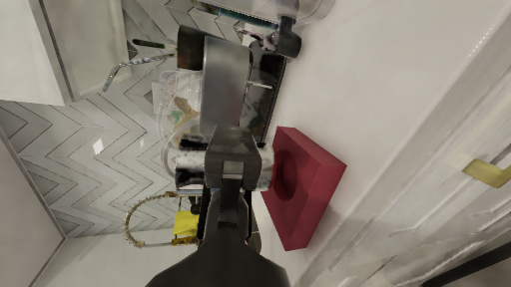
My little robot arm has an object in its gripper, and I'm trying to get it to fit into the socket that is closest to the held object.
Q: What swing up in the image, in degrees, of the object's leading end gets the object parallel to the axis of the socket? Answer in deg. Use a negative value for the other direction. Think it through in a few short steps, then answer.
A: Leading end at (269, 166)
50 mm back along its center line: (228, 165)
If it were straight, that would be at (228, 166)
The difference has a component of 1.0 px up in the image
At about 0.89 px/mm, that's 1.0 / 0.89 = 1.1 mm
Its rear end leans asin(1.1 / 50) = 1° that way, so its leading end points down in the image
So: 1

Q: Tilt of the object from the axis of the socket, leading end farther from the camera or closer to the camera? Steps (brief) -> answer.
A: If it were straight, the object would be seen about 66° from end-on
It's seen about 73° from end-on
Its rear end leans 73 - 66 = 7° farther from the camera, so its leading end points closer to the camera
So: closer
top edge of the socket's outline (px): (281, 148)
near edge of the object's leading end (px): (277, 166)
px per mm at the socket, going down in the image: 0.8
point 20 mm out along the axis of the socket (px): (267, 174)
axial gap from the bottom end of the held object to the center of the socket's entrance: 15.6 mm
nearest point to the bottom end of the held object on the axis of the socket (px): (270, 174)
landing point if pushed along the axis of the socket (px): (281, 166)
